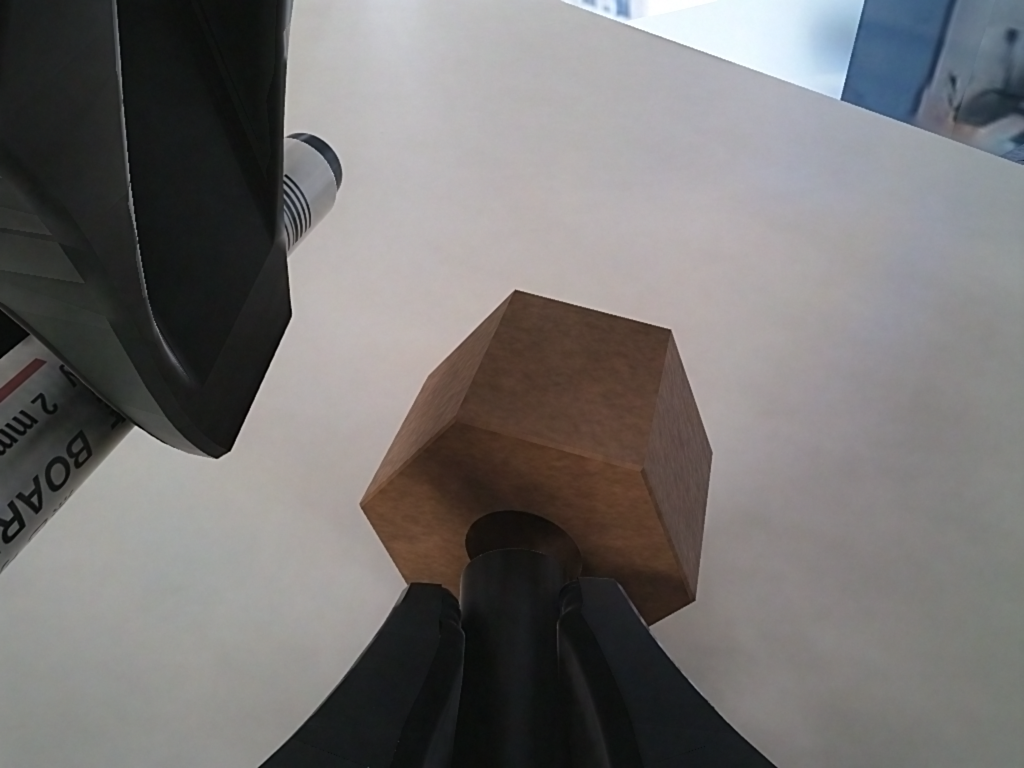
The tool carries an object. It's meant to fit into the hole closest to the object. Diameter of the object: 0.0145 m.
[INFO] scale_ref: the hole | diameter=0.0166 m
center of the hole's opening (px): [522, 554]
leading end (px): [514, 578]
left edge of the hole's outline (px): [466, 535]
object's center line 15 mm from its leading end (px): [513, 682]
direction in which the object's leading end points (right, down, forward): [0.01, -0.70, 0.71]
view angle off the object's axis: 57 degrees
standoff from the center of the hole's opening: 4.6 mm
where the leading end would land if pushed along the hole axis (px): [522, 553]
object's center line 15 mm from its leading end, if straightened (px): [485, 670]
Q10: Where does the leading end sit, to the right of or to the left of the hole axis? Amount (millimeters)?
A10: 0.1 mm left
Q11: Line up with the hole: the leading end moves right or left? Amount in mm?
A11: 0.1 mm right
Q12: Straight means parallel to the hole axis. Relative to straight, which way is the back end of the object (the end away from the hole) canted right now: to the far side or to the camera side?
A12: Far side
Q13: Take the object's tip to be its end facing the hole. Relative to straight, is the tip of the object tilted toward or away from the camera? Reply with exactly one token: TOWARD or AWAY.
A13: TOWARD
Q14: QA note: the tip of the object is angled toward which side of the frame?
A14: Left
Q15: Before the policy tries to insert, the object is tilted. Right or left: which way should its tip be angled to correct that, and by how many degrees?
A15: Right, 14 degrees
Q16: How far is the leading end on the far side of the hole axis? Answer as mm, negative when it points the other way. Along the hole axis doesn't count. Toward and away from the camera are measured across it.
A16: -0.1
